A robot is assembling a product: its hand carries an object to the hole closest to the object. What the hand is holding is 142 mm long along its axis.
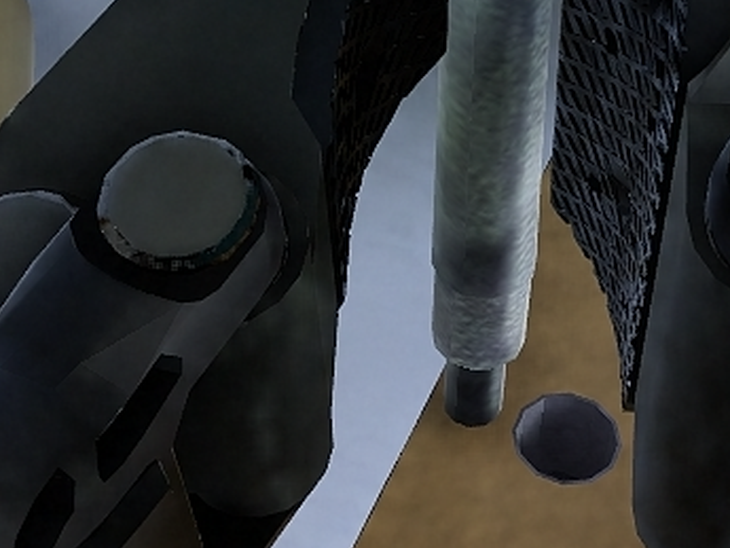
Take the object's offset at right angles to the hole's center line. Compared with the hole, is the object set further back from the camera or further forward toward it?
Further back

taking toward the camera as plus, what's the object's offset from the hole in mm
-1 mm

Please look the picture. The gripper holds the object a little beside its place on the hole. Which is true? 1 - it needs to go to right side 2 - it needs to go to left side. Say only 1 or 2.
1

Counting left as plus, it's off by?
10 mm

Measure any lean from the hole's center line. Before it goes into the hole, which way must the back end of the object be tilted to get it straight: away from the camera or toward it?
The back end must be tilted 3° toward the camera.

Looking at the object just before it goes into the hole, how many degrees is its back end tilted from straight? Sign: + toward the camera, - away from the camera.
-3°

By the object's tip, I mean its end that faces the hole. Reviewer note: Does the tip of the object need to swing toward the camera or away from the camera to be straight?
The tip needs to swing 3° away from the camera.
